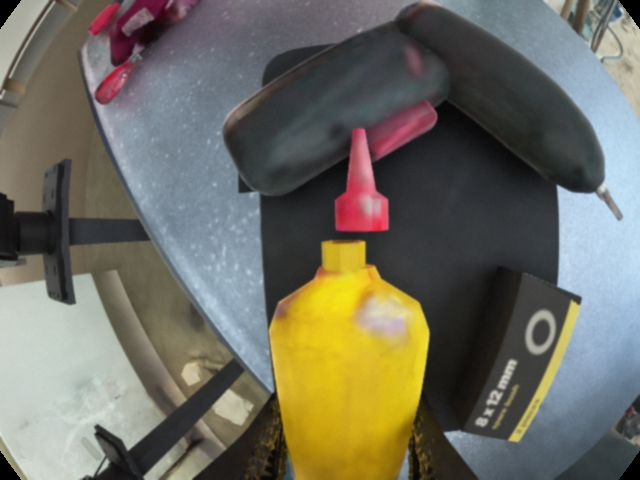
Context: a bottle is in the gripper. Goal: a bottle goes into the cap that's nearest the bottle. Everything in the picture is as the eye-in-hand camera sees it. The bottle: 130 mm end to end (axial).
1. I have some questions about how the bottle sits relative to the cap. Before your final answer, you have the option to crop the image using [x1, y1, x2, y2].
[260, 180, 460, 380]
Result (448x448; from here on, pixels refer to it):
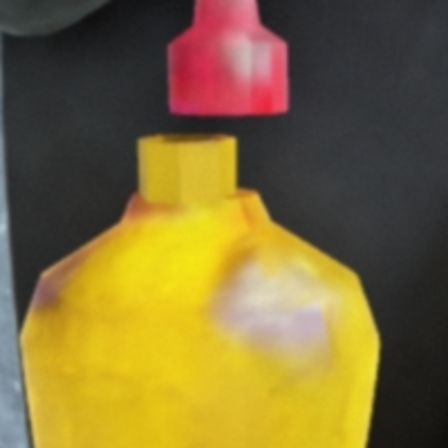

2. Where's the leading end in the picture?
(186, 138)

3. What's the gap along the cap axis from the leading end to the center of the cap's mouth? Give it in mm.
4.0 mm

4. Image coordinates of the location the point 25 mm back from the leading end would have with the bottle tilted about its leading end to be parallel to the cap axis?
(185, 287)

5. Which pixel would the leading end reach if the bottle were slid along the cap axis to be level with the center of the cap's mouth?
(186, 113)

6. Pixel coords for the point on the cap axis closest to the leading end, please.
(228, 132)

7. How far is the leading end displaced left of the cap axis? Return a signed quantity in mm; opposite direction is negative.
6.8

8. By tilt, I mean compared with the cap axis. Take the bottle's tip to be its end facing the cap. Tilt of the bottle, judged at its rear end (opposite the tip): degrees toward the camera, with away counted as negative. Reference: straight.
2°

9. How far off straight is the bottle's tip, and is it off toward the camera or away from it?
2°, away from the camera

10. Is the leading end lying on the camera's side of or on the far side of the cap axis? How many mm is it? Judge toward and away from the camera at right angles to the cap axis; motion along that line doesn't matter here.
Can't tell exactly from this view: probably between 11.0 mm to the camera's side and 7.0 mm to the far side. I'd look again from closer, or from another side.
